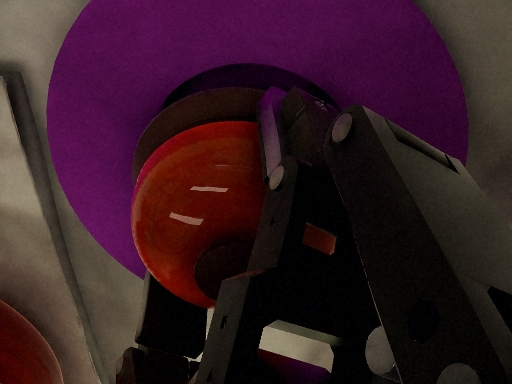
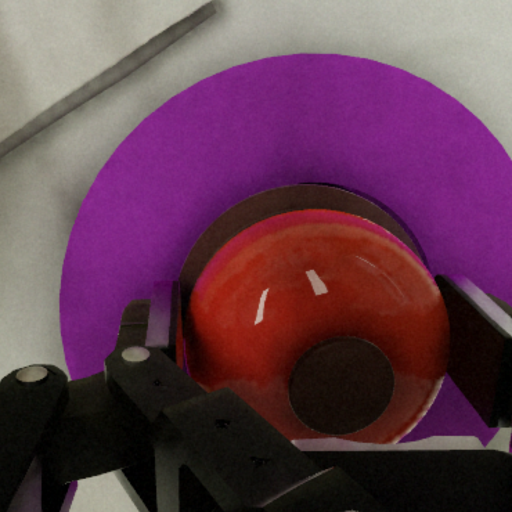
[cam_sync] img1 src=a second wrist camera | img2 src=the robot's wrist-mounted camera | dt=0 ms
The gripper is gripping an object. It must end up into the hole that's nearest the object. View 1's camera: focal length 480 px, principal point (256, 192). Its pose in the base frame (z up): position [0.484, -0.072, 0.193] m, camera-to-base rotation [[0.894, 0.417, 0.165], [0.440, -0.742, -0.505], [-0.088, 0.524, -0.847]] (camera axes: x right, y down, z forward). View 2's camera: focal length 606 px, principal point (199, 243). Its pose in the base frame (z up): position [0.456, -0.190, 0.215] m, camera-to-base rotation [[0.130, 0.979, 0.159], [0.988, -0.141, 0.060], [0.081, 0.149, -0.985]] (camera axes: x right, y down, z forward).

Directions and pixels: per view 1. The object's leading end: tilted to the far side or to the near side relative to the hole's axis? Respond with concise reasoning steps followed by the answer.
If it were straight, the object would be seen about 31° from end-on
It's seen about 36° from end-on
Its tail end leans 36 - 31 = 5° to the far side, so its leading end points to the near side
So: near side
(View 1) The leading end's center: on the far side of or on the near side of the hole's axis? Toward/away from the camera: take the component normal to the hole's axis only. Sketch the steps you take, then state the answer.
View 1: leading end at (239, 182), hole at (250, 168)
View 2: leading end at (298, 310), hole at (311, 310)
Let g be the gap along the axis, d the offset away from view 1's camera, and s the offset to the right in view 1
s ≈ -2.8 mm
In view 1 it looks 5.5 mm out along the axis: 0.49 g + 0.87 d + 0.02 s = 5.5
In view 2 it looks -2.4 mm out along the axis: 0.36 g - 0.37 d + 0.86 s = -2.4
Solving: g = 4.2 mm, d = 4.0 mm
So: far side
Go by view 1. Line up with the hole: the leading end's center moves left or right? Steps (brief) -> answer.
Leading end at (239, 182), hole at (250, 168)
Gap along the axis ≈ 4.1 mm
Pushed straight in, it lands at (240, 176)
Its miss has a component of 8.2 px left
Scale that way ≈ 2.88 px/mm
Offset = 8.2 / 2.88 = 2.8 mm
So: right
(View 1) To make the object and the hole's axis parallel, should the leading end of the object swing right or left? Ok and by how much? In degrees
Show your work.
Leading end at (239, 182)
30 mm back along its center line: (234, 242)
If it were straight, that would be at (226, 234)
The difference has a component of 8.7 px right
At about 3.45 px/mm, that's 8.7 / 3.45 = 2.5 mm
Its tail end leans asin(2.5 / 30) = 5° that way, so its leading end points left
So: right, 5 degrees
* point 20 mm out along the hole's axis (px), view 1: (244, 199)
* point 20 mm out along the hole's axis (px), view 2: (332, 330)
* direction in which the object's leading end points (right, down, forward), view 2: [-0.04, -0.26, 0.97]
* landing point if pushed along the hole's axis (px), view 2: (295, 306)
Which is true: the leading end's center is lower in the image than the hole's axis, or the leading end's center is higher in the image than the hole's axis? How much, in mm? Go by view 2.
higher, 1.1 mm
